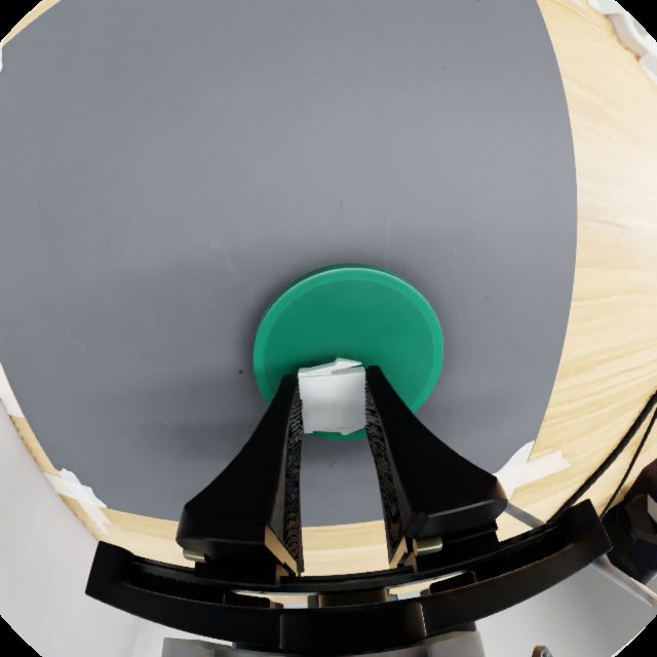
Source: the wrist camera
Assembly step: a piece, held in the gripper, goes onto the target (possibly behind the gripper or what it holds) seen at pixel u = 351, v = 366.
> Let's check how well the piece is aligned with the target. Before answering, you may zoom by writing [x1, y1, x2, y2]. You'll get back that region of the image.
[130, 190, 510, 570]
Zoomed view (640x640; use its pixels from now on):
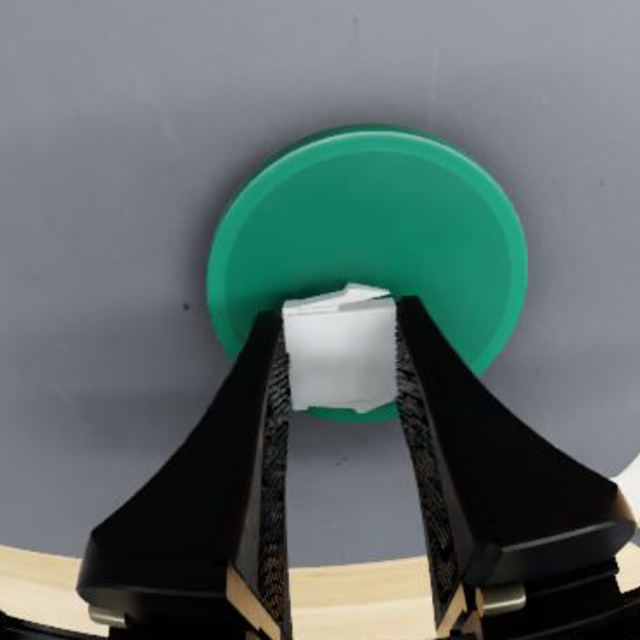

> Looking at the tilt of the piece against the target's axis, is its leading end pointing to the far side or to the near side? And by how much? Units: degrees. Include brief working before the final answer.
If it were straight, the piece would be seen about 33° from end-on
It's seen about 19° from end-on
Its rear end leans 33 - 19 = 14° to the near side, so its leading end points to the far side
Final answer: 14 degrees to the far side

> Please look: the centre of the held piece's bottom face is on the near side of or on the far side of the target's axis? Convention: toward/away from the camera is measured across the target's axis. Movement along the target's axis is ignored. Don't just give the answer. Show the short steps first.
Leading end at (342, 345), target at (372, 297)
Gap along the axis ≈ 10.9 mm
Pushed straight on, it lands at (340, 322)
Its miss has a component of 19.5 px to the far side
Scale that way ≈ 3.32 px/mm
Offset = 19.5 / 3.32 = 5.9 mm
Final answer: Far side
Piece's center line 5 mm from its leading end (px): (343, 351)
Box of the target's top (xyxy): [204, 129, 528, 422]
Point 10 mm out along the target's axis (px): (376, 316)
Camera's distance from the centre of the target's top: 13.1 cm
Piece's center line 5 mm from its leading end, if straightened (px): (343, 356)
